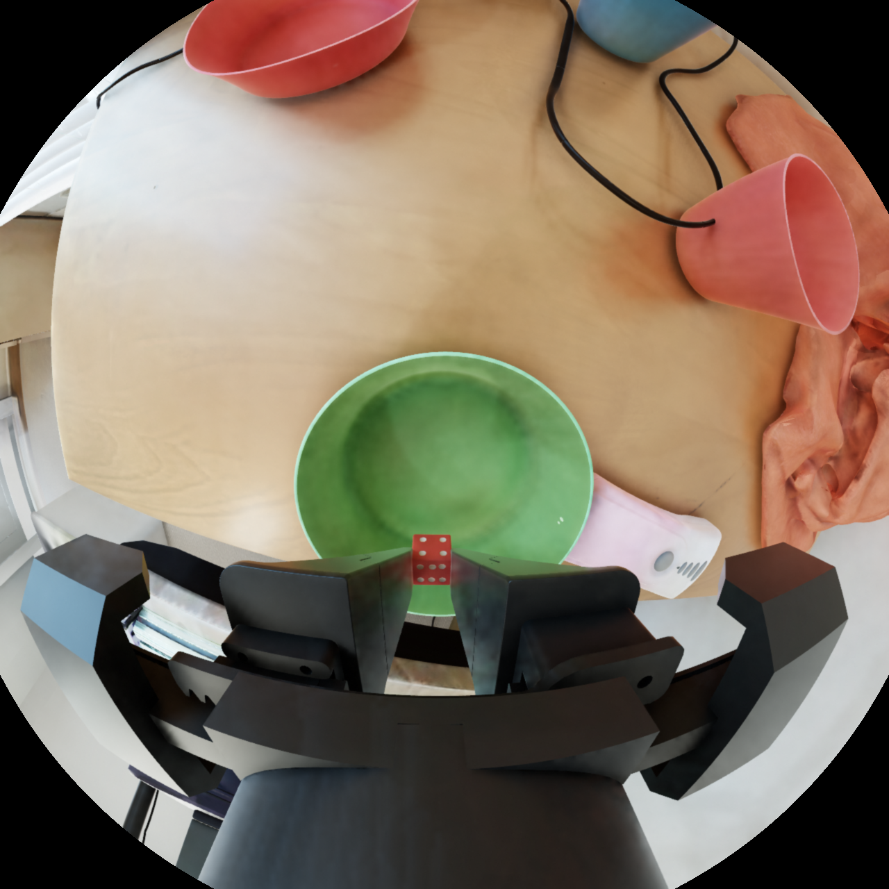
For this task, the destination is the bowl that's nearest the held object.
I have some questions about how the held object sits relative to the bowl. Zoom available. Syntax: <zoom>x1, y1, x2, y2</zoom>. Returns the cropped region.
<zoom>170, 220, 660, 710</zoom>
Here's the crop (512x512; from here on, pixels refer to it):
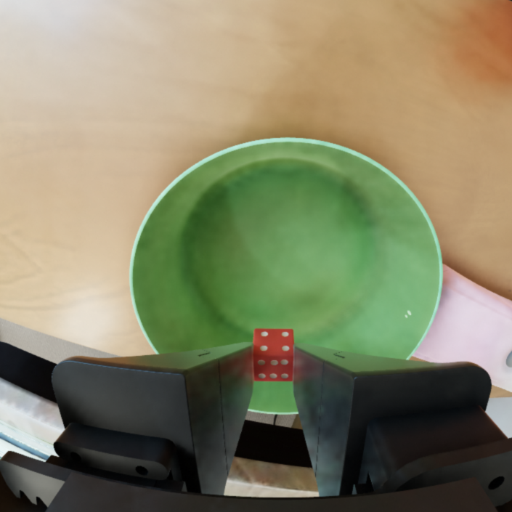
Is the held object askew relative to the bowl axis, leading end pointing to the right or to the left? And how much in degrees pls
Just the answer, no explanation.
1 deg right
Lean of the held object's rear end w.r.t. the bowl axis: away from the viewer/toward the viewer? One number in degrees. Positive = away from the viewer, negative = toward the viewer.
6
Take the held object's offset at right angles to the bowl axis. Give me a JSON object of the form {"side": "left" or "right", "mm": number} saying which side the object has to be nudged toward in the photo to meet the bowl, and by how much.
{"side": "right", "mm": 5.8}
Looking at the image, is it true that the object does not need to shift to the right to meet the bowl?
No
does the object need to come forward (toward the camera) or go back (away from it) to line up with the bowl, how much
forward, 15.2 mm
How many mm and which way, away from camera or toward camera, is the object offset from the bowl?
15.2 mm away from the camera.
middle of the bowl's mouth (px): (287, 305)
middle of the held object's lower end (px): (273, 341)
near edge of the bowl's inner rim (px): (284, 141)
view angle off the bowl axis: 32 deg
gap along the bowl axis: 1.7 mm
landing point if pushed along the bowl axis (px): (273, 338)
